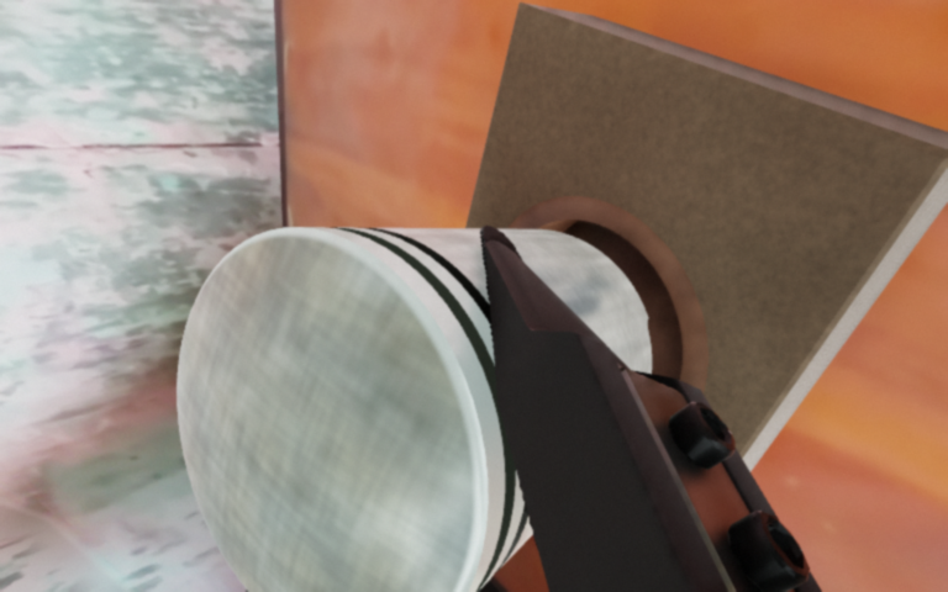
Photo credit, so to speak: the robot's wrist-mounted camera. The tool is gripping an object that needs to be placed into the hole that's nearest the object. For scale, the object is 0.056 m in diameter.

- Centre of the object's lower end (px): x=533, y=349
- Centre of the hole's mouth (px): x=577, y=332
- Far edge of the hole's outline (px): x=508, y=359
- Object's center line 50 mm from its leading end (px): x=394, y=406
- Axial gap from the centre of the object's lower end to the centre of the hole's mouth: 17 mm
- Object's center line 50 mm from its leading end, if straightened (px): x=342, y=426
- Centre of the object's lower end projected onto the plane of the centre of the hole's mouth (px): x=577, y=332
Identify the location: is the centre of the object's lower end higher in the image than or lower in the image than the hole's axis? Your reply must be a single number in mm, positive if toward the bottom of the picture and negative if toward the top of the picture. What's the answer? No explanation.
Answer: 0
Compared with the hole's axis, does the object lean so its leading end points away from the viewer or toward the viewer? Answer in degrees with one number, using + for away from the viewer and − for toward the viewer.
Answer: 18
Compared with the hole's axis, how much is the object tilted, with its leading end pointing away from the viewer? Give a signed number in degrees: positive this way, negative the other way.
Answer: 18
